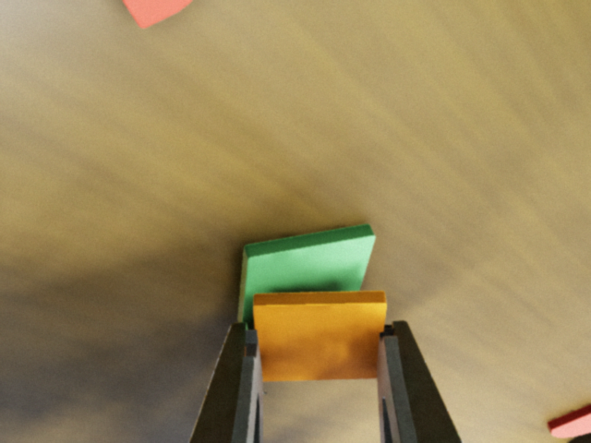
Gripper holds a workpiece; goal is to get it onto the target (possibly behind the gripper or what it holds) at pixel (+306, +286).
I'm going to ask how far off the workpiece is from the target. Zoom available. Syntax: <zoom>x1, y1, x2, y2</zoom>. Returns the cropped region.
<zoom>220, 210, 430, 420</zoom>
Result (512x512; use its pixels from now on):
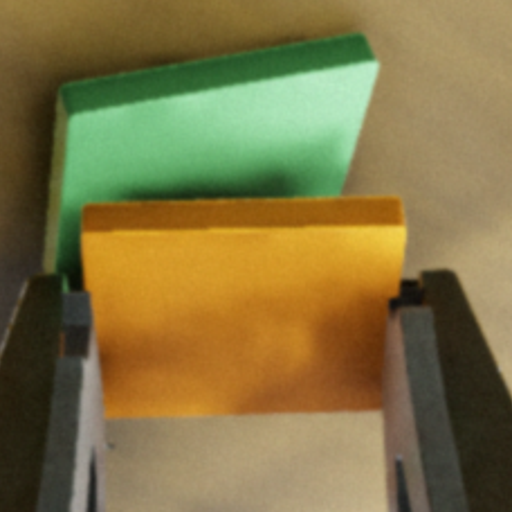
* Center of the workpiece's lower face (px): (239, 296)
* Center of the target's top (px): (210, 186)
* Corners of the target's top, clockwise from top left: (68, 117), (383, 60), (327, 244), (51, 302)
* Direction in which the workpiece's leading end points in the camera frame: [-0.02, -0.70, 0.72]
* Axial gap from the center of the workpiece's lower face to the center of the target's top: 5.6 mm
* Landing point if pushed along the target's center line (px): (218, 239)

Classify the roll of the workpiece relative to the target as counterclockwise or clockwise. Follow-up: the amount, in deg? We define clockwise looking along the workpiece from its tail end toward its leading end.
6° counterclockwise

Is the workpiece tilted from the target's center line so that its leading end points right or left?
Right

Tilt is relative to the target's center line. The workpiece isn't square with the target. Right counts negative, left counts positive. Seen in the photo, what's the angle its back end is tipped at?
14°

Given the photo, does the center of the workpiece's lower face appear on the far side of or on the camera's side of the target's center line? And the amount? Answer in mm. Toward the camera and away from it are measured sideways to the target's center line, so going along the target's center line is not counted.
8.2 mm to the far side

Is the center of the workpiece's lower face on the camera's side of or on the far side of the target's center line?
Far side

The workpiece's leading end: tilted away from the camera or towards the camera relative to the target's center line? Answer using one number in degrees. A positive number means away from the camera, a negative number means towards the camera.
10

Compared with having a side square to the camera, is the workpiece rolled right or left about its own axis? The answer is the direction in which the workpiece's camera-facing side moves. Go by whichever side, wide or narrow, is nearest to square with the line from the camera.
Right
